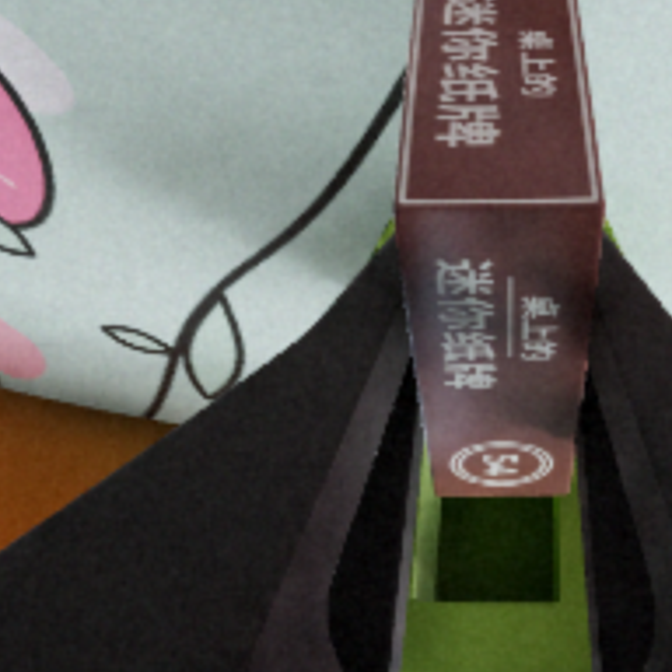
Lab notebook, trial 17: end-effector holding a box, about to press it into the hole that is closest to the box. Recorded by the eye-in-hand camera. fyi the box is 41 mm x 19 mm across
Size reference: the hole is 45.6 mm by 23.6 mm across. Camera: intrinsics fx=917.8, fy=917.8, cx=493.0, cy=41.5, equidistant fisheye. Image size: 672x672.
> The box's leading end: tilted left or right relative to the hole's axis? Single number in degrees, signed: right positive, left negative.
-1
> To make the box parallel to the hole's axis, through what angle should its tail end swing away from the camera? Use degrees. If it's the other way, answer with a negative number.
1
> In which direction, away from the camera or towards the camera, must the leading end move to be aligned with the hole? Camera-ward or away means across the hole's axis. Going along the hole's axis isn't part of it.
Towards
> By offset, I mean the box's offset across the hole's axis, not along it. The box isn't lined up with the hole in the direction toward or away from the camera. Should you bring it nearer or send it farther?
Nearer
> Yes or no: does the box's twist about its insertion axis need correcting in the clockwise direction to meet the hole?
Yes
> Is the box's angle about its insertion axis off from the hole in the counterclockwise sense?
Yes.
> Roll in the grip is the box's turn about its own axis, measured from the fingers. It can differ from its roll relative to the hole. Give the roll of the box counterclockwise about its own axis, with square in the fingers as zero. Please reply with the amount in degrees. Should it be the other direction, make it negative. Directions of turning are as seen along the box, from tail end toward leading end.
1
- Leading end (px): [500, 377]
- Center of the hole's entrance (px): [489, 480]
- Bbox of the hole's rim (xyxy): [411, 372, 560, 603]
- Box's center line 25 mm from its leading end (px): [499, 278]
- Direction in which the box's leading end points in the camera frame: [0.01, 0.79, 0.61]
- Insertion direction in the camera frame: [0.03, 0.81, 0.59]
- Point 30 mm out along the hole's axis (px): [482, 391]
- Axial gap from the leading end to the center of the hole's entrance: 26.1 mm
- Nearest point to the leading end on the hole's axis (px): [483, 404]
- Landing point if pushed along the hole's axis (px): [503, 456]
